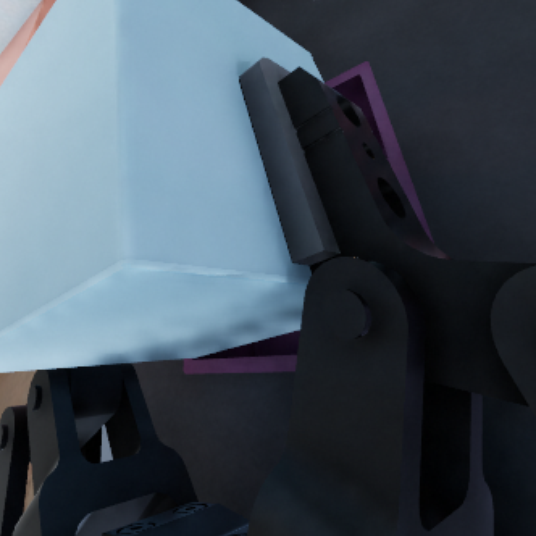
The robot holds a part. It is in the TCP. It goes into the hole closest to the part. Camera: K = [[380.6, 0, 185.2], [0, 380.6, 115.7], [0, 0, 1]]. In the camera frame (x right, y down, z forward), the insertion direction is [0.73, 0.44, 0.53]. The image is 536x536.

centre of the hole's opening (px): (276, 216)
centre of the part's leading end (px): (254, 202)
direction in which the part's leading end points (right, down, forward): [0.76, 0.31, 0.57]
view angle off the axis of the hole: 39.6°
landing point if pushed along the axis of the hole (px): (278, 214)
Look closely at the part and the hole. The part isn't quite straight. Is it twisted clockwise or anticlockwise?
anticlockwise
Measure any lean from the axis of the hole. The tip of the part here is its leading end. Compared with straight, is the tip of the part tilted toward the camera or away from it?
The tip is tilted 2.2° away from the camera.
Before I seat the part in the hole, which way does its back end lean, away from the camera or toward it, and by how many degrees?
Toward the camera, by 2.2 degrees.
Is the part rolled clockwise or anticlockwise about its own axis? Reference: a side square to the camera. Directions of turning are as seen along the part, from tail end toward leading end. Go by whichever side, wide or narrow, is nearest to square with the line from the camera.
anticlockwise
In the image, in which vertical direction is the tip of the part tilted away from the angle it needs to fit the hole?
Up
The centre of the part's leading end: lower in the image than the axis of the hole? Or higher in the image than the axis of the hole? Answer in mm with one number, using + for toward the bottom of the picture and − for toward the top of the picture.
-0.7
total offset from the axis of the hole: 0.8 mm
